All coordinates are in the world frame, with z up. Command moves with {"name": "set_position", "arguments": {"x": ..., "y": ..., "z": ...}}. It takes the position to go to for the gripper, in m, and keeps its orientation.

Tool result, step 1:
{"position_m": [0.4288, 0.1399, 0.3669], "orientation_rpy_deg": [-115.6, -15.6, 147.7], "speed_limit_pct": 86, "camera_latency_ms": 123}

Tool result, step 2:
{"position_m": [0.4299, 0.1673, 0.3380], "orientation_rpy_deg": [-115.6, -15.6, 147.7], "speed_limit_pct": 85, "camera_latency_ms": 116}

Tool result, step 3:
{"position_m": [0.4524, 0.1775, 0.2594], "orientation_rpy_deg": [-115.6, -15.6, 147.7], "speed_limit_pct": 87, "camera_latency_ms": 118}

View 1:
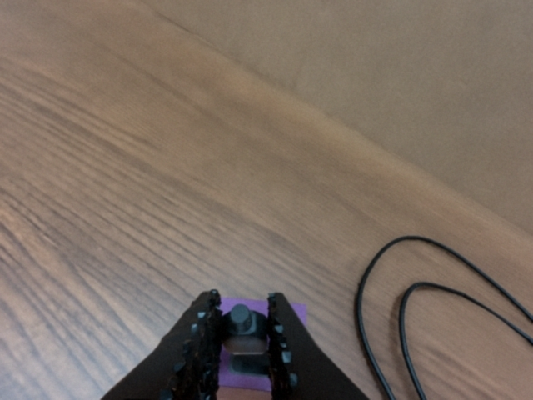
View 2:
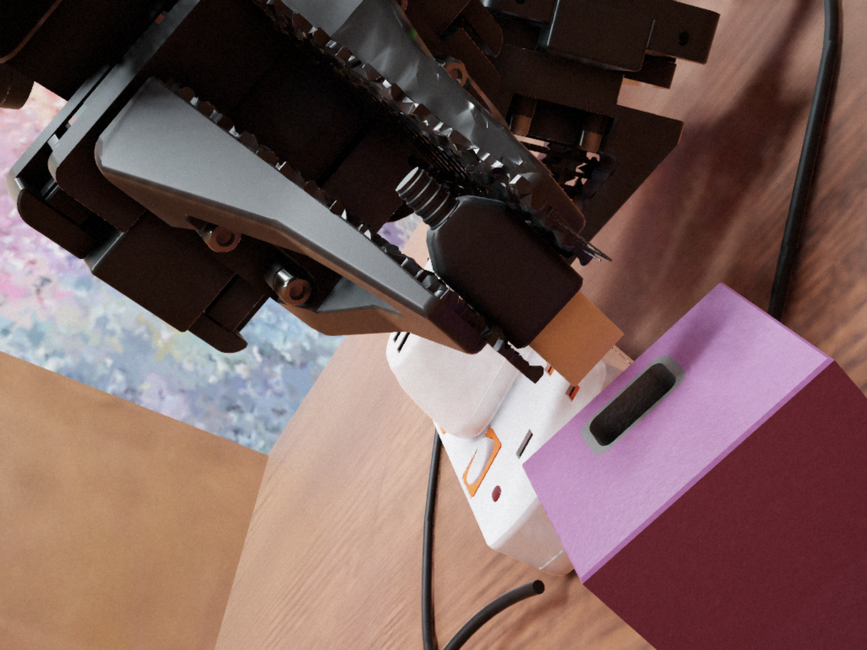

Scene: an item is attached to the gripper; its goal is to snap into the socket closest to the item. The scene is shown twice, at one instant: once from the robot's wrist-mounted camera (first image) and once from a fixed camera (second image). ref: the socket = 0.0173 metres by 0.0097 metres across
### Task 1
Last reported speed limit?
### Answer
87%

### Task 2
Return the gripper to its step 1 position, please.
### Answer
{"name": "set_position", "arguments": {"x": 0.4288, "y": 0.1399, "z": 0.3669}}

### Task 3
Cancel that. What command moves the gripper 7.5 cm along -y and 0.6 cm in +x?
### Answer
{"name": "set_position", "arguments": {"x": 0.4584, "y": 0.1025, "z": 0.2594}}
